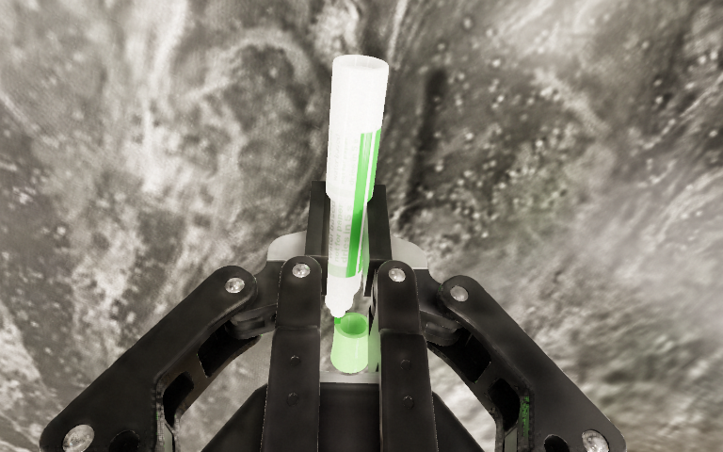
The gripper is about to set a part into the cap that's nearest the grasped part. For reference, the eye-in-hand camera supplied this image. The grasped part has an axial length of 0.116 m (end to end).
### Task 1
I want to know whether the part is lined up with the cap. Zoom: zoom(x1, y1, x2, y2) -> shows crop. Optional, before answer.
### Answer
zoom(290, 240, 400, 350)
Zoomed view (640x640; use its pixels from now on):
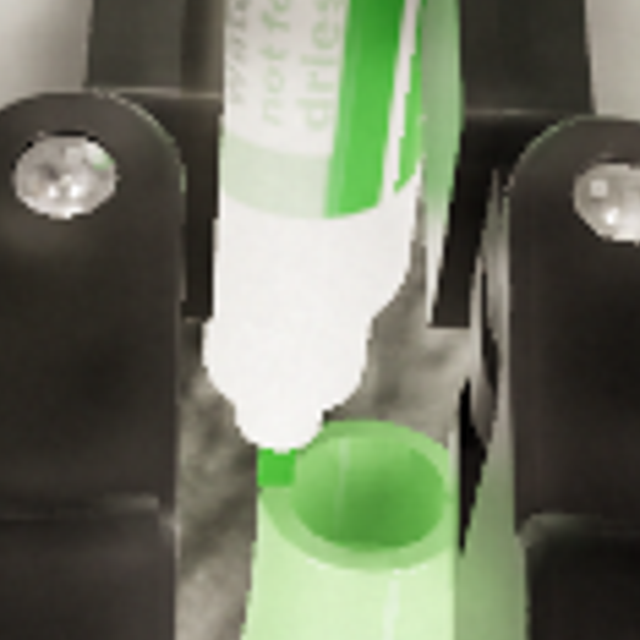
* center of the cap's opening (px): (367, 492)
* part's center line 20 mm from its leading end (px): (291, 291)
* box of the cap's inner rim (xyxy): [288, 435, 447, 551]
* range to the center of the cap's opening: 20.0 cm
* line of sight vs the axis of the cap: 46°
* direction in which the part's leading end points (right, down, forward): [-0.10, 0.80, 0.59]
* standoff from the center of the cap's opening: 1 mm
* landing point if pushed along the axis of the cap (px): (273, 485)
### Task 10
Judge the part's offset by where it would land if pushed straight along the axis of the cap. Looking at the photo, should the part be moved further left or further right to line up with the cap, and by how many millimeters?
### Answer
Further right, 8 mm
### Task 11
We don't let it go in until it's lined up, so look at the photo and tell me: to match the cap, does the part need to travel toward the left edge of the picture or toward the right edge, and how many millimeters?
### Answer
Toward the right edge, 8 mm
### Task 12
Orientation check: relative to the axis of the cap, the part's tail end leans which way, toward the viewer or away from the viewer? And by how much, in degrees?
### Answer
5° toward
